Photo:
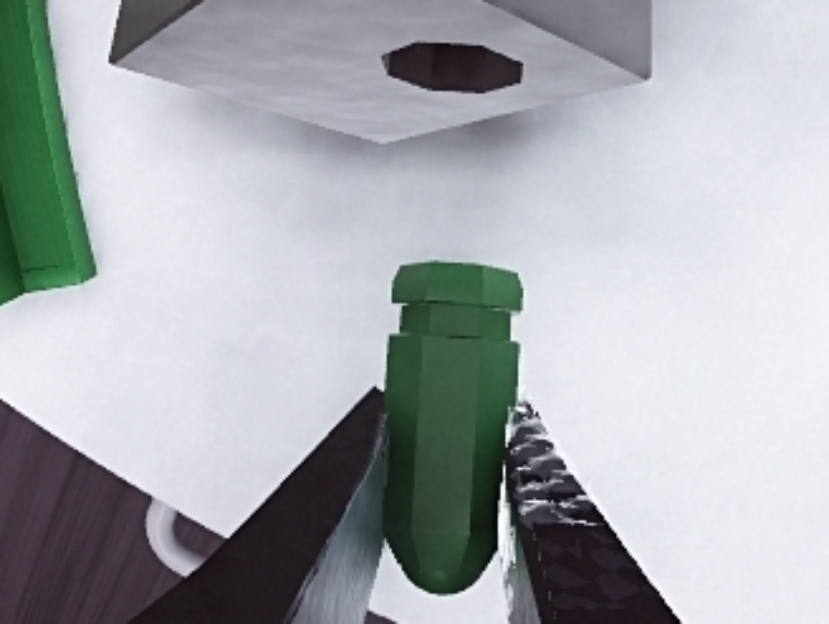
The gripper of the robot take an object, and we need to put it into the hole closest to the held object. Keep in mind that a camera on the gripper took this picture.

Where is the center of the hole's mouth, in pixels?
(452, 69)
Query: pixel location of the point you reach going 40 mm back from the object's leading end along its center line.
(442, 567)
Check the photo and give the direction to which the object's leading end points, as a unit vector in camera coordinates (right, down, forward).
[0.05, -0.97, 0.24]
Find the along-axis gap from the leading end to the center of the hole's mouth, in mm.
25 mm
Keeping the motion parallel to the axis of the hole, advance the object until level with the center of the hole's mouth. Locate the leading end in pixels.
(473, 93)
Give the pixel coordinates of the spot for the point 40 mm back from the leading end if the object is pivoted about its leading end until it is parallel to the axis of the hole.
(443, 566)
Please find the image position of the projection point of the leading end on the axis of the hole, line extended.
(437, 260)
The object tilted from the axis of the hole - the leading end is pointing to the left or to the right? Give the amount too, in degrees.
0 degrees
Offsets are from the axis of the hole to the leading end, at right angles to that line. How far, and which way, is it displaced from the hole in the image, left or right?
3 mm right
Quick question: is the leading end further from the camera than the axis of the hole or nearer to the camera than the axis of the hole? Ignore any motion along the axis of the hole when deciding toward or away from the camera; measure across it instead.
further
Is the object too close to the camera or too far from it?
Too far
